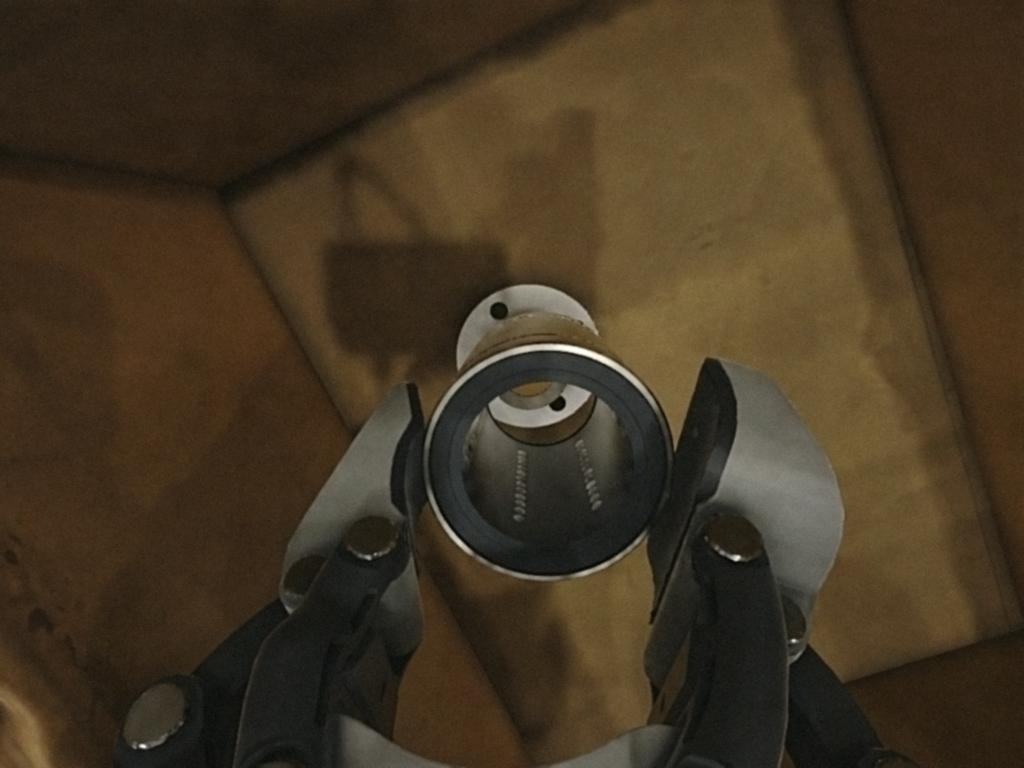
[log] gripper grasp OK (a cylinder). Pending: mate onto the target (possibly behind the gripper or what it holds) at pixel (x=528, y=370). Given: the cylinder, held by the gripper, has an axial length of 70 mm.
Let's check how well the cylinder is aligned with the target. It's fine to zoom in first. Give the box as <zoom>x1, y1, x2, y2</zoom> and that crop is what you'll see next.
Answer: <zoom>370, 300, 630, 560</zoom>
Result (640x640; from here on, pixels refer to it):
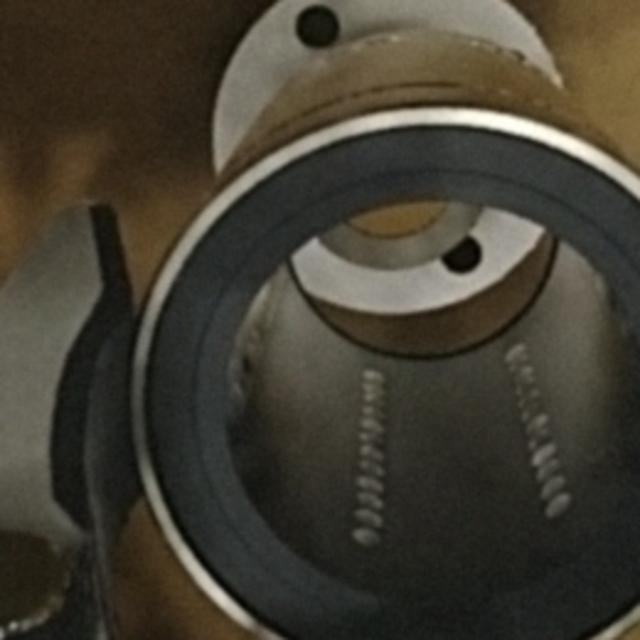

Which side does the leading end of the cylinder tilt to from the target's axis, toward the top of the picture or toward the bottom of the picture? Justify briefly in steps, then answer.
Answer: Leading end at (420, 224)
50 mm back along its center line: (429, 339)
If it were straight, that would be at (424, 363)
The difference has a component of 23.9 px toward the top of the picture
At about 9.79 px/mm, that's 23.9 / 9.79 = 2.4 mm
Its tail end leans asin(2.4 / 50) = 3° that way, so its leading end points toward the bottom of the picture
So: down

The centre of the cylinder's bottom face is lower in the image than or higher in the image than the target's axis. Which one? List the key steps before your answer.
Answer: Leading end at (420, 224), target at (389, 173)
Gap along the axis ≈ 11.1 mm
Pushed straight on, it lands at (419, 203)
Its miss has a component of 30.0 px toward the bottom of the picture
Scale that way ≈ 7.0 px/mm
Offset = 30.0 / 7.0 = 4.3 mm
So: lower
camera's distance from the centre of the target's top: 19.1 cm
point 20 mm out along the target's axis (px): (387, 210)
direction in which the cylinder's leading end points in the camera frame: [0.03, -0.21, 0.98]
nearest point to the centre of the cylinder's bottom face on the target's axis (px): (388, 192)
